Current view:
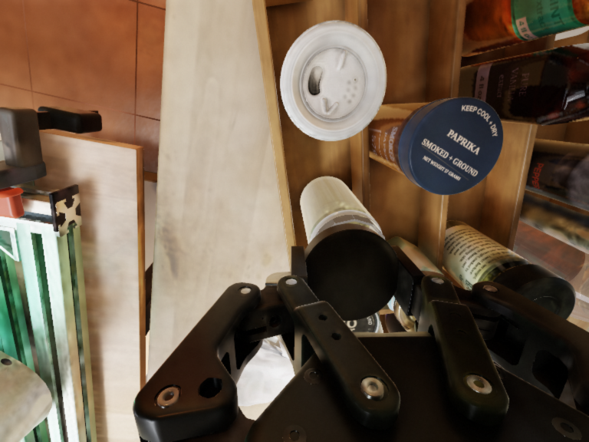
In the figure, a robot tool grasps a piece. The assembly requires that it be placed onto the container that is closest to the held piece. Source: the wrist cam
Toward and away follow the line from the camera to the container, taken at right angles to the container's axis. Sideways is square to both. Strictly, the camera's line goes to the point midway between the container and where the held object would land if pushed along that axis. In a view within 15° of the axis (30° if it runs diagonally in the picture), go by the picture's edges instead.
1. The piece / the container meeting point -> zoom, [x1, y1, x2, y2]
[250, 150, 440, 340]
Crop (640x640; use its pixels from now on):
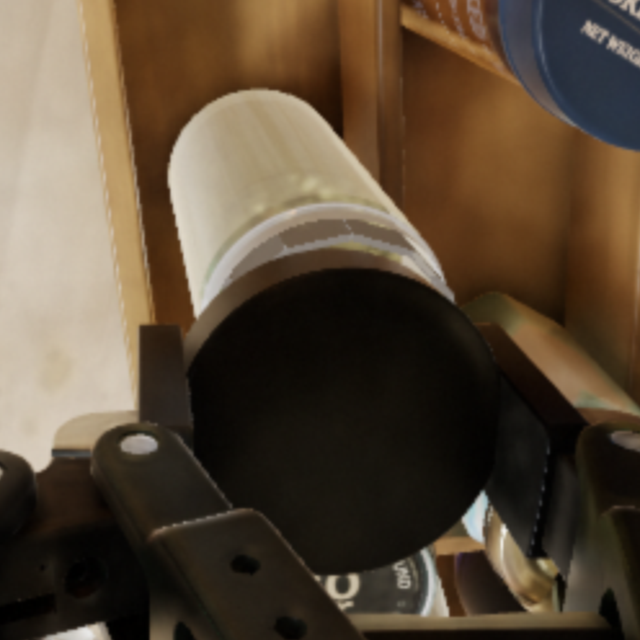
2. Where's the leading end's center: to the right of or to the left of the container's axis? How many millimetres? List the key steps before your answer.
Leading end at (323, 397), container at (337, 349)
Gap along the axis ≈ 15.6 mm
Pushed straight on, it lands at (305, 351)
Its miss has a component of 30.4 px to the left
Scale that way ≈ 5.63 px/mm
Offset = 30.4 / 5.63 = 5.4 mm
Answer: Left, 5.4 mm
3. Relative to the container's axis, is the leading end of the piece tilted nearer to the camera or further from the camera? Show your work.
Leading end at (323, 397)
10 mm back along its center line: (337, 422)
If it were straight, that would be at (337, 432)
The difference has a component of 7.9 px nearer to the camera
At about 5.45 px/mm, that's 7.9 / 5.45 = 1.4 mm
Its rear end leans asin(1.4 / 10) = 8° that way, so its leading end points further from the camera
Answer: Further
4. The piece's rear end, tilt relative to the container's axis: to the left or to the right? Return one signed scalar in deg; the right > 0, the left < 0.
3
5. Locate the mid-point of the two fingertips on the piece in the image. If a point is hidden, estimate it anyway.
(310, 368)
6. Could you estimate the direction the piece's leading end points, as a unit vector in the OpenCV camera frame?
[-0.04, -0.23, 0.97]
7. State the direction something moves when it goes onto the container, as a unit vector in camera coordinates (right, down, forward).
[-0.04, -0.38, 0.93]
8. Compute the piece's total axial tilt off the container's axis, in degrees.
9°
